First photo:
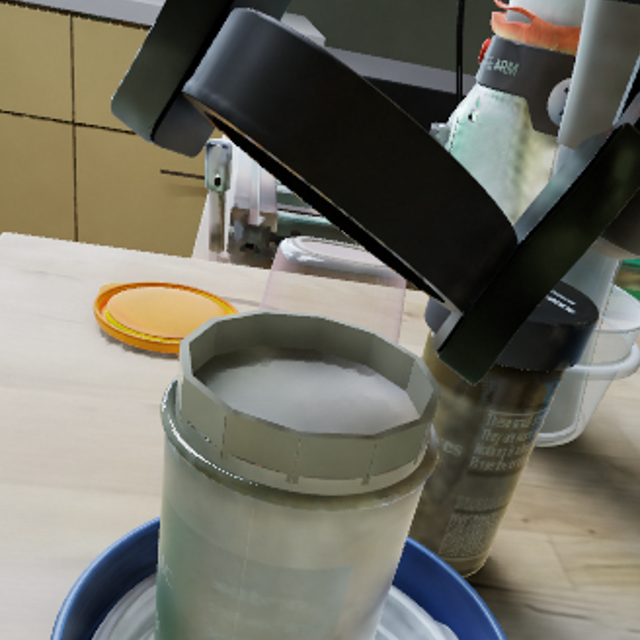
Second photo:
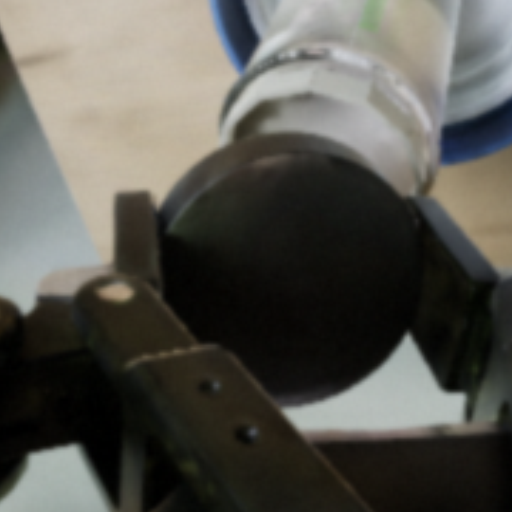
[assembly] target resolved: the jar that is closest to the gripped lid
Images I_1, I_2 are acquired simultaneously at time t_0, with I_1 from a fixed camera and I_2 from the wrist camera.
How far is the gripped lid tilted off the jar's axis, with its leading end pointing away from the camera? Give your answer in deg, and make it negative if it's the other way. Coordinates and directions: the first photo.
-18.6
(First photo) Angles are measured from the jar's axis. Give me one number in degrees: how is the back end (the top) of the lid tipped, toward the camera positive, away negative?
-18.6°
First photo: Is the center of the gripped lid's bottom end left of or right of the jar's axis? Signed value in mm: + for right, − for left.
-1.8
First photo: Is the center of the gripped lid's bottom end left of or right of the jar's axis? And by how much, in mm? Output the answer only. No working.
1.8 mm left
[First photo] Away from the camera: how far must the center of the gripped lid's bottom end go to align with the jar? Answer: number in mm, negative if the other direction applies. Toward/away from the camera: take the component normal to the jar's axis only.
0.8
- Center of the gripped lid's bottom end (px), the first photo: (328, 212)
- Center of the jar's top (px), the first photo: (311, 365)
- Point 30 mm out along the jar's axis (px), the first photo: (347, 178)
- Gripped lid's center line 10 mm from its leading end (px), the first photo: (370, 152)
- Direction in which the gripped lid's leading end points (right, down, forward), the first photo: [-0.60, 0.76, 0.24]
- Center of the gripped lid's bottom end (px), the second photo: (279, 261)
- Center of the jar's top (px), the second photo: (316, 177)
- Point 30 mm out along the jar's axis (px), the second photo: (281, 277)
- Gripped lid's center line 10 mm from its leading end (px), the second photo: (290, 284)
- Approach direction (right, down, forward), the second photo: [0.37, -0.59, 0.72]
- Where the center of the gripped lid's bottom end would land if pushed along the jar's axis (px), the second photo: (308, 179)
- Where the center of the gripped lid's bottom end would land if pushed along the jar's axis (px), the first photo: (300, 365)
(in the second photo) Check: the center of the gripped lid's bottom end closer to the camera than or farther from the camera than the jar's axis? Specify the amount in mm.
1.4 mm farther
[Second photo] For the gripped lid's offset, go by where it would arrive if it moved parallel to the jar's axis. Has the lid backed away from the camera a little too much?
Yes
